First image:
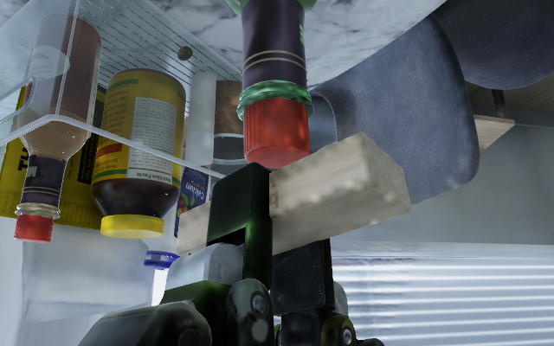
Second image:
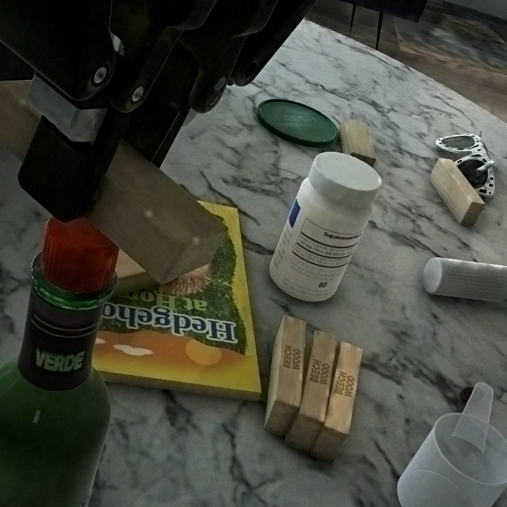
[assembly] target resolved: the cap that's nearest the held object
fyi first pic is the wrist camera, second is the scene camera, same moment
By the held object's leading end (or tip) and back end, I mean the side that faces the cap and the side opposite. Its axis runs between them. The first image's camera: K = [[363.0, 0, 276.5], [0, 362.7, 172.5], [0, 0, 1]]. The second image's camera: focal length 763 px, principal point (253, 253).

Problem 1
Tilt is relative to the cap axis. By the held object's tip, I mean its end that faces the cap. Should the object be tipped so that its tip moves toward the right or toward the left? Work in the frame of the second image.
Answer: Its tip should move toward the right.
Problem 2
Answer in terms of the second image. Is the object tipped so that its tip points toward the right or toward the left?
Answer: Its tip points toward the left.
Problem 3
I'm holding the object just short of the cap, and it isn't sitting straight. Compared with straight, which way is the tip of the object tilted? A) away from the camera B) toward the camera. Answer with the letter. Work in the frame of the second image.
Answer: B
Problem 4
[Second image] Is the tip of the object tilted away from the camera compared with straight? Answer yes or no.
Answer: no
